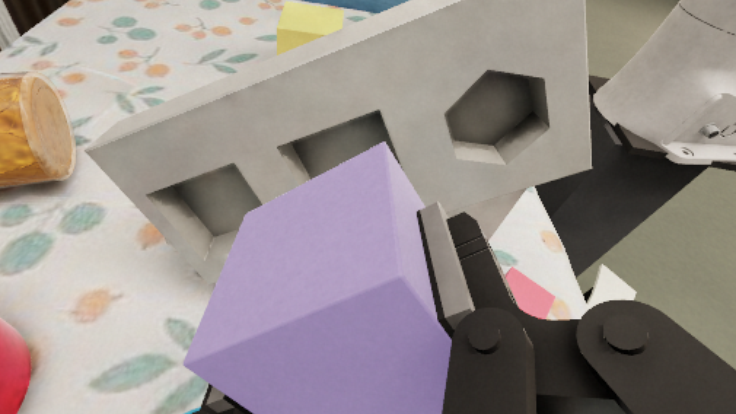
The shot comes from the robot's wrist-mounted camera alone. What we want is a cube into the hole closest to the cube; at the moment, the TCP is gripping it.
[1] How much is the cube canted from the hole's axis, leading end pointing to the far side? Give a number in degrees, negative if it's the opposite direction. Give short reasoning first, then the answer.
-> Leading end at x=354, y=234
50 mm back along its center line: x=351, y=388
If it were straight, that would be at x=356, y=392
The difference has a component of 3.9 px to the near side
At about 2.37 px/mm, that's 3.9 / 2.37 = 1.6 mm
Its rear end leans asin(1.6 / 50) = 2° that way, so its leading end points to the far side
So: 2

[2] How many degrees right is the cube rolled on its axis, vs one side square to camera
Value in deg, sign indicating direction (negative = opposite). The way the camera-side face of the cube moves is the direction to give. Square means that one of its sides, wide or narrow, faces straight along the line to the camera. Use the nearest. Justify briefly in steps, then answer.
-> Across its leading end, its midline runs from x=291, y=263 to x=423, y=202
Square to the camera, that would run from x=277, y=233 to x=430, y=235
So it's rolled about 32° left
So: -32

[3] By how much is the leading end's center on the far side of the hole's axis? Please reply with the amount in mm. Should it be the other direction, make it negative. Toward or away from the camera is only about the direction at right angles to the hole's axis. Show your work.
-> Leading end at x=354, y=234, hole at x=347, y=172
Gap along the axis ≈ 61.5 mm
Pushed straight in, it lands at x=352, y=144
Its miss has a component of 27.9 px to the near side
Scale that way ≈ 1.8 px/mm
Offset = 27.9 / 1.8 = 15.5 mm
So: -15.5

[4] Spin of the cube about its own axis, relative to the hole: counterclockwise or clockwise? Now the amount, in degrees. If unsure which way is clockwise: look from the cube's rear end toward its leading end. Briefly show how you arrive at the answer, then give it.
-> Across its leading end, its midline runs from x=291, y=263 to x=423, y=202
Matched to the hole, that would run from x=285, y=255 to x=427, y=212
So it's rolled about 9° counterclockwise
So: counterclockwise, 9°
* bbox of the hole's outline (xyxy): [276, 109, 412, 223]
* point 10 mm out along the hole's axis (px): x=347, y=183
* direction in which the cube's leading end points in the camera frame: [-0.01, -0.53, 0.85]
